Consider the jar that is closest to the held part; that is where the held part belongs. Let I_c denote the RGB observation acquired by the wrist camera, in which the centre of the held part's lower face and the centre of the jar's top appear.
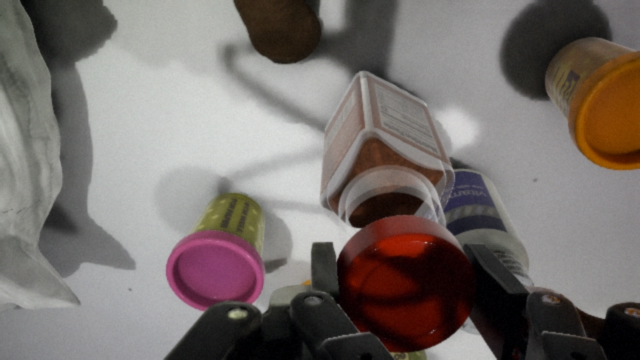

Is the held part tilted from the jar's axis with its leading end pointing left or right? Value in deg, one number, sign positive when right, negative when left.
-6
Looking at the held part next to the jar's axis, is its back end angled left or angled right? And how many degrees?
6 degrees right
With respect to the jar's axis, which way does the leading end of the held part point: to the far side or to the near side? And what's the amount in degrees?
8 degrees to the far side
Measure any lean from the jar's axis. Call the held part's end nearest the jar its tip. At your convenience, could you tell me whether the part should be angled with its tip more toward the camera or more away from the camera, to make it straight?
Toward
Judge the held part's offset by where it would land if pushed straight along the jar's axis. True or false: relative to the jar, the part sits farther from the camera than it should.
True
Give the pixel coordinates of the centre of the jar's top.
(392, 232)
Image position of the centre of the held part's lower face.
(399, 274)
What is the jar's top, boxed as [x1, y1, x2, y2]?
[338, 185, 446, 273]
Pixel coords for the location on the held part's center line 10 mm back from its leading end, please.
(405, 291)
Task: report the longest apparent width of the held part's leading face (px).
132
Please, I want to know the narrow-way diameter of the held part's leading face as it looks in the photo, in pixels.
112
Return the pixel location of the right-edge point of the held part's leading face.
(464, 262)
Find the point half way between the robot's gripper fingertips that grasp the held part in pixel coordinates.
(395, 265)
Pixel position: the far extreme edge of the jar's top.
(398, 273)
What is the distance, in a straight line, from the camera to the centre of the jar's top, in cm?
17.8 cm
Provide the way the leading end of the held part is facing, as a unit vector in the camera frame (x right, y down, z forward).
[-0.04, -0.36, 0.93]
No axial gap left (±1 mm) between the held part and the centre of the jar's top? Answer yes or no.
no
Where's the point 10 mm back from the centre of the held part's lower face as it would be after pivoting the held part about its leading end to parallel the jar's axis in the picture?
(402, 294)
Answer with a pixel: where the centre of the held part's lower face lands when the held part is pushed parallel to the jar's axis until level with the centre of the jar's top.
(395, 247)
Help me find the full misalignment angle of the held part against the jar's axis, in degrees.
10
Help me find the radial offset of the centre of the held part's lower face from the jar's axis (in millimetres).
7
